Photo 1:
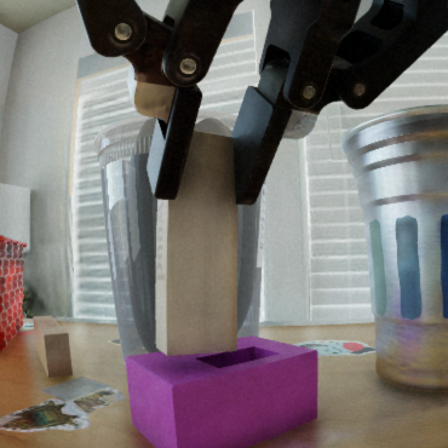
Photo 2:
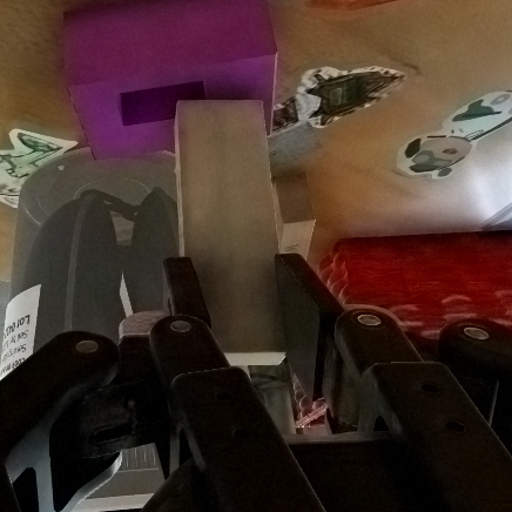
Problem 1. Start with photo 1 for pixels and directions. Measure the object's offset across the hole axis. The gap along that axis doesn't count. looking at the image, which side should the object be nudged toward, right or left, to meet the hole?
right
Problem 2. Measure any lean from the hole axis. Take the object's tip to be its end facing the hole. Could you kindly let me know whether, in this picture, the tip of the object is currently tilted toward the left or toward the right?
The tip is tilted toward the left.
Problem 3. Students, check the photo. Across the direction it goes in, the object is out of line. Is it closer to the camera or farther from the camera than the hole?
Closer
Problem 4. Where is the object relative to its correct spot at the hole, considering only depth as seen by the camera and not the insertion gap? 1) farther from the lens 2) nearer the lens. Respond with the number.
2
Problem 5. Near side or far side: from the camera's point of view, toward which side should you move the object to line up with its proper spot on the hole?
Far side
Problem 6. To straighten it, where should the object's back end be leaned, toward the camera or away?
It should be leaned toward the camera.
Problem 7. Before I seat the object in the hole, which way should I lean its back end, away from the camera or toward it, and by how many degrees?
Toward the camera, by 2.9 degrees.
